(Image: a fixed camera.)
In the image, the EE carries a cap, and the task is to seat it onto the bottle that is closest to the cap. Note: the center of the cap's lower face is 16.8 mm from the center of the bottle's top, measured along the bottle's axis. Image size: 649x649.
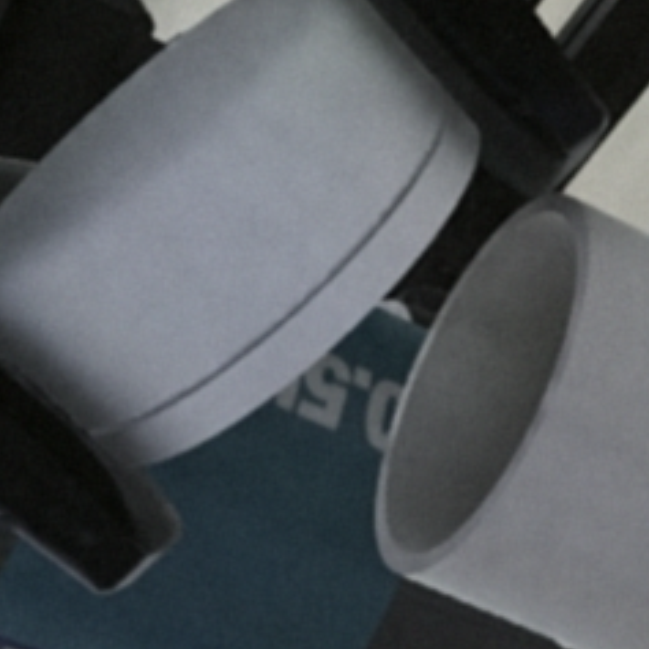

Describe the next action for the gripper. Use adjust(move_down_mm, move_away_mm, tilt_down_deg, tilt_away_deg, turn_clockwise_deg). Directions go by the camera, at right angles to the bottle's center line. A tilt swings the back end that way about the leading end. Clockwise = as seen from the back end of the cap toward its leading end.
adjust(0.7, -2.6, 22, 4, 0)
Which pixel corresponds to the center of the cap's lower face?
[286, 283]
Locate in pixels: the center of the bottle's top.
[475, 379]
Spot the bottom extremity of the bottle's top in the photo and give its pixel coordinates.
[388, 570]
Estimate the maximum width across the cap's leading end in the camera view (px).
499 px
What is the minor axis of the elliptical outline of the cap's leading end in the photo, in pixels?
137 px
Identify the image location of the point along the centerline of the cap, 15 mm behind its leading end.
[155, 143]
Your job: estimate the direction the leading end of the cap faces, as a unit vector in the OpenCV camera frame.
[0.61, 0.70, 0.36]
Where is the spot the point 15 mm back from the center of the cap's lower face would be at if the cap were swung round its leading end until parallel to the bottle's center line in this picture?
[109, 203]
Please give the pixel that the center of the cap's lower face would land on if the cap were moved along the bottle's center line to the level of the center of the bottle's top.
[469, 367]
